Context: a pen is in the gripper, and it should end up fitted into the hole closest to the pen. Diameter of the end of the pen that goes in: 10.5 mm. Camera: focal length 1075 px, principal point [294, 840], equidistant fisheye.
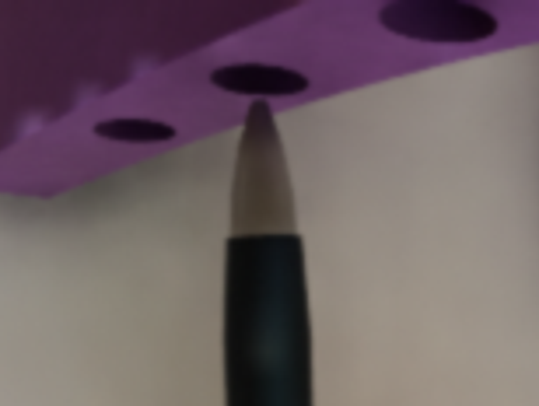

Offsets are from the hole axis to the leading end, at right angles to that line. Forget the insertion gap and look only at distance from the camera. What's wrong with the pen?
Too close to the camera.
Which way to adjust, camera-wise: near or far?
Far.
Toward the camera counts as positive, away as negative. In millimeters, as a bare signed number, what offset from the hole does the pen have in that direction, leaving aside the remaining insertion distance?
3.2
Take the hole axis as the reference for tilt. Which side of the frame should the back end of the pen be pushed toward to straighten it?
Left
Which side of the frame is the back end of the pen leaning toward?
Right
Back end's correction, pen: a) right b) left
b
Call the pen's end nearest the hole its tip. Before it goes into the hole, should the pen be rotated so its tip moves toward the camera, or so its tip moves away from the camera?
It should be rotated so its tip moves away from the camera.
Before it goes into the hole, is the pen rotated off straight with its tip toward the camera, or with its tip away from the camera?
It's rotated with its tip toward the camera.
